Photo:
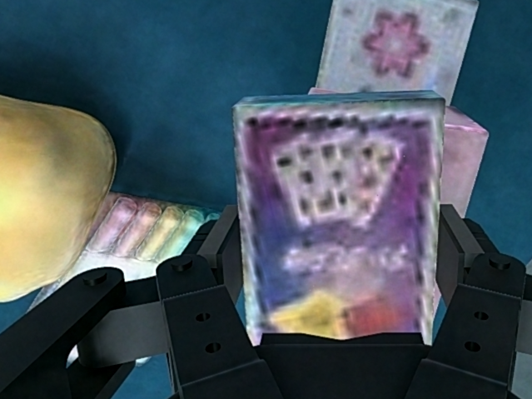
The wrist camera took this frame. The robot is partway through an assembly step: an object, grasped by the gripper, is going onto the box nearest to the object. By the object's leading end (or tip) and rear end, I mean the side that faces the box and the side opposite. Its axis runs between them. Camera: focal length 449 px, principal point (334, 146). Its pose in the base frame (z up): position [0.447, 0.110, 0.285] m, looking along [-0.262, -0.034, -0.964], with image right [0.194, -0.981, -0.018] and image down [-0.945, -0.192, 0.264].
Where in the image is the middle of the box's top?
(360, 246)
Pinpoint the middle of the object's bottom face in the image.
(338, 225)
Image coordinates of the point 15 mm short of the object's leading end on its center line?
(338, 245)
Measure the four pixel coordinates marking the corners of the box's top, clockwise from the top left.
(292, 93), (491, 133), (418, 375), (248, 344)
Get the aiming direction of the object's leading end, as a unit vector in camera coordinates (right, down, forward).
[0.00, -0.25, 0.97]
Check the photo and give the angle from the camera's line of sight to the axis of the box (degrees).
28 deg
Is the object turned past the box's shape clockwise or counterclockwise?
counterclockwise
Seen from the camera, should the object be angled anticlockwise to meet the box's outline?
No
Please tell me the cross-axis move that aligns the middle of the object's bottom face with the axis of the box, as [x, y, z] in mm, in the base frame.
[-8.0, -9.8, 0.0]
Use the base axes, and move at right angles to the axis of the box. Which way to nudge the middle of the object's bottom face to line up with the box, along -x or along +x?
-x
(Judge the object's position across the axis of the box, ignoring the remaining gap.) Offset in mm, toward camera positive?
10.0 mm
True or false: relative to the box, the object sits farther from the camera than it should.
False
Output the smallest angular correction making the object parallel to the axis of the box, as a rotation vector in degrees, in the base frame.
[-1, -1, 0]
